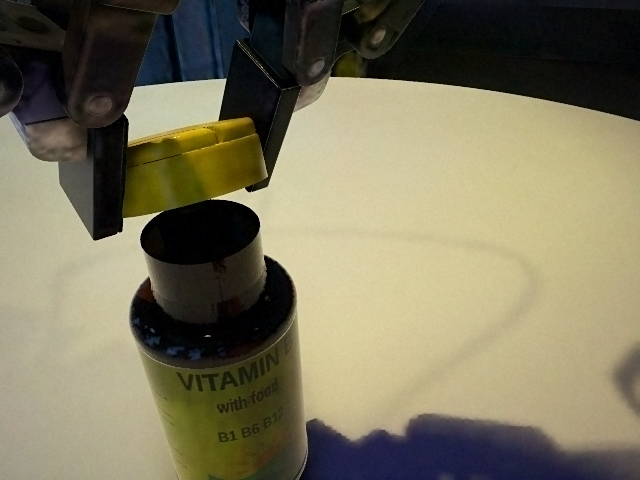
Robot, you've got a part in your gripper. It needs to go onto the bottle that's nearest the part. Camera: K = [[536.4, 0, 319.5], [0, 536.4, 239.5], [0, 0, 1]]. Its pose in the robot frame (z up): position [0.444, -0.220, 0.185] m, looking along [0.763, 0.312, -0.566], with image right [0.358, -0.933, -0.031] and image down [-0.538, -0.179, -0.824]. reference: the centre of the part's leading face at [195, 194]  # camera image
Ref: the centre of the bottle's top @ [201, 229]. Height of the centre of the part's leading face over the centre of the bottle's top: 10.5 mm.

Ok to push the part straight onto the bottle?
No. Tilt the part's tail end 6° to the right and 23° toward the viewer, pivoting on its lower end. Then guide it straight on.

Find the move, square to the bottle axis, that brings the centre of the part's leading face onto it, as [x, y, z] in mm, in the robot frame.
[-0.4, -0.2, 0.0]

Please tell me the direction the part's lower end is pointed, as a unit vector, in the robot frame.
[-0.24, -0.32, -0.91]
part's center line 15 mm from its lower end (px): [177, 138]
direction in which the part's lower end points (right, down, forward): [0.24, 0.94, 0.23]
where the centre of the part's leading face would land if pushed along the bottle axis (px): [201, 228]
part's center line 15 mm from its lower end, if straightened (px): [185, 141]
